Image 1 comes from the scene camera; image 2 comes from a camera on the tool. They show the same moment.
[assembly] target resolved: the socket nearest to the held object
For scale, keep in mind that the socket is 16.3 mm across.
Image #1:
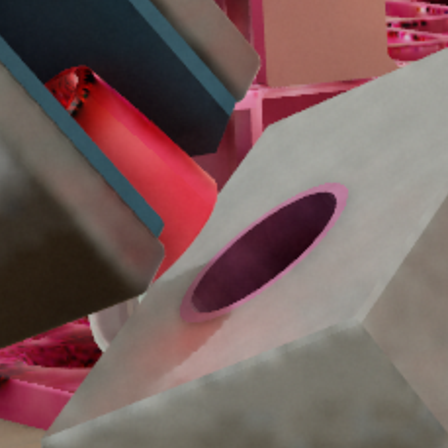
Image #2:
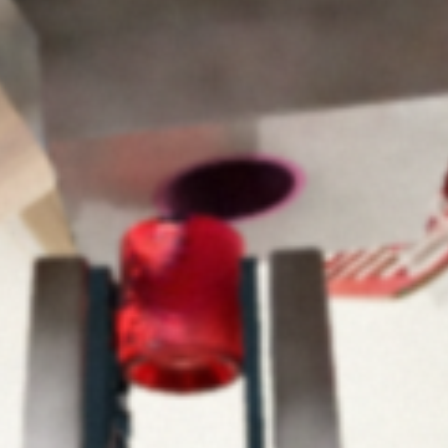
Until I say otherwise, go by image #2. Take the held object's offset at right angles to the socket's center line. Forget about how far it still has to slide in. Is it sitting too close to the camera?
Yes
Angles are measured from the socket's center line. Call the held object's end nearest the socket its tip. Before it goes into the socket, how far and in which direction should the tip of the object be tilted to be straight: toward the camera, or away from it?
5° toward the camera
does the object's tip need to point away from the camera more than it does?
no
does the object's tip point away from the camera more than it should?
yes
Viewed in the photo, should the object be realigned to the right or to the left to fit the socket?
Right
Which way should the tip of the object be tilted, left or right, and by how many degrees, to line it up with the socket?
Left, 6 degrees
